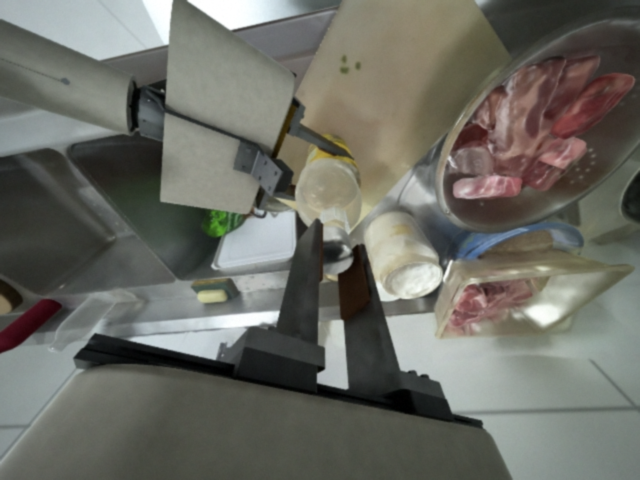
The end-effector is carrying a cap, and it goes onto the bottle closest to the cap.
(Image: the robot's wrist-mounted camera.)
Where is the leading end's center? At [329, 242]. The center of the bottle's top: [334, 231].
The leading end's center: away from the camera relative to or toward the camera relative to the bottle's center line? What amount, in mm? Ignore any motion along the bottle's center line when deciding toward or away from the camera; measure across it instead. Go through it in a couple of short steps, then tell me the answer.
Leading end at [329, 242], bottle at [334, 231]
Gap along the axis ≈ 6.4 mm
Pushed straight on, it lands at [329, 237]
Its miss has a component of 5.5 px away from the camera
Scale that way ≈ 1.06 px/mm
Offset = 5.5 / 1.06 = 5.2 mm
Answer: 5.2 mm away
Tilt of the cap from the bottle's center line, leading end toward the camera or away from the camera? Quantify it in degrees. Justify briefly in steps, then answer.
Leading end at [329, 242]
20 mm back along its center line: [331, 261]
If it were straight, that would be at [330, 261]
The difference has a component of 0.1 px toward the camera
At about 1.08 px/mm, that's 0.1 / 1.08 = 0.1 mm
Its back end leans asin(0.1 / 20) = 0° that way
Answer: 0°
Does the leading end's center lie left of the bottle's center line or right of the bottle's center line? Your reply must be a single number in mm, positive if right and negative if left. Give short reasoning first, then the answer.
Leading end at [329, 242], bottle at [334, 231]
Gap along the axis ≈ 6.4 mm
Pushed straight on, it lands at [329, 237]
Its miss has a component of 5.3 px left
Scale that way ≈ 1.33 px/mm
Offset = 5.3 / 1.33 = 4.0 mm
Answer: -4.0
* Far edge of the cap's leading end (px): [330, 257]
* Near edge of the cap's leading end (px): [328, 225]
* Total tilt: 1°
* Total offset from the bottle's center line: 6.6 mm
